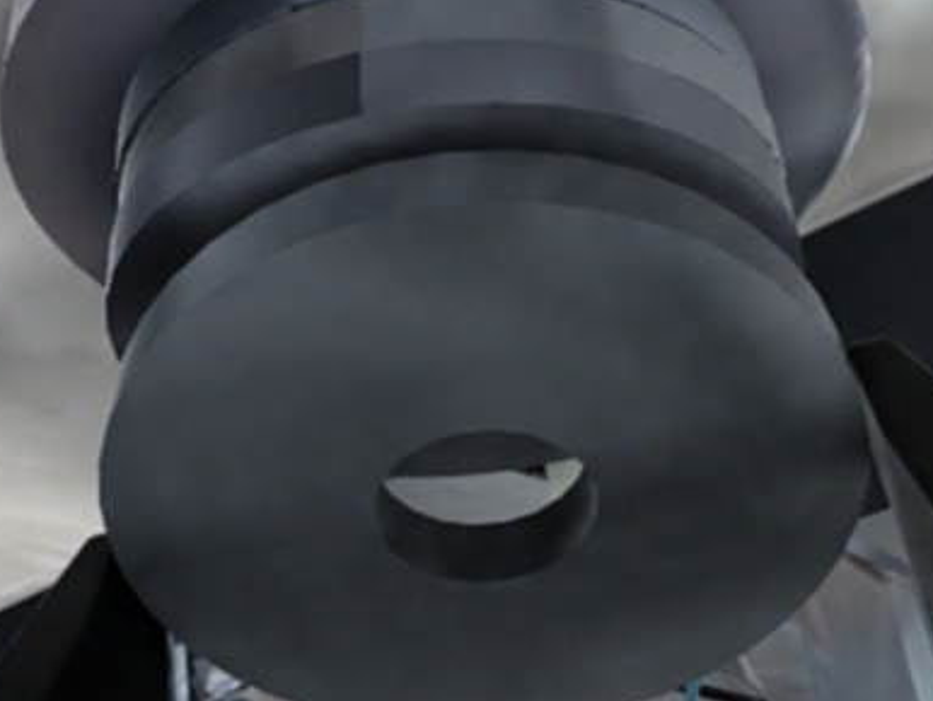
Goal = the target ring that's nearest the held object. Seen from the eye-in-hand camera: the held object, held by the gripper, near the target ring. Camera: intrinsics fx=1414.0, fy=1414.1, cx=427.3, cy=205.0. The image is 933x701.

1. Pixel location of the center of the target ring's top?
(457, 326)
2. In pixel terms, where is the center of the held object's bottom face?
(480, 452)
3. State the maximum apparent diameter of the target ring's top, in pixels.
701 px
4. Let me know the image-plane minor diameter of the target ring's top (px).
371 px
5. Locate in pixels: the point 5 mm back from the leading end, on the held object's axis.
(483, 489)
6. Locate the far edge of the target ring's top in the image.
(471, 476)
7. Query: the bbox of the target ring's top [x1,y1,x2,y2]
[107, 101, 806, 476]
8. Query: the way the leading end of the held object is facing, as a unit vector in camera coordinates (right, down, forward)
[-0.03, -0.60, 0.80]
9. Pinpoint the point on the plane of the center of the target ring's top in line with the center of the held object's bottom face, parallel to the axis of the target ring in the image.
(469, 324)
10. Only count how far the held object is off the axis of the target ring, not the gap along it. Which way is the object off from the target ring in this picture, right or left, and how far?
Right, 1 mm
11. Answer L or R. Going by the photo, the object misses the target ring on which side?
R
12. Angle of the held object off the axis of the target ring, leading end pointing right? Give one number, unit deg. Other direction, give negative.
1
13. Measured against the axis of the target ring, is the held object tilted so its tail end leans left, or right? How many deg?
left, 1°
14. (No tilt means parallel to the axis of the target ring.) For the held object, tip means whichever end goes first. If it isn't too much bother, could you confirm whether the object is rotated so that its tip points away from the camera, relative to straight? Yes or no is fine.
Yes
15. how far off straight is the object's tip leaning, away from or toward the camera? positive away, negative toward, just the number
+17°
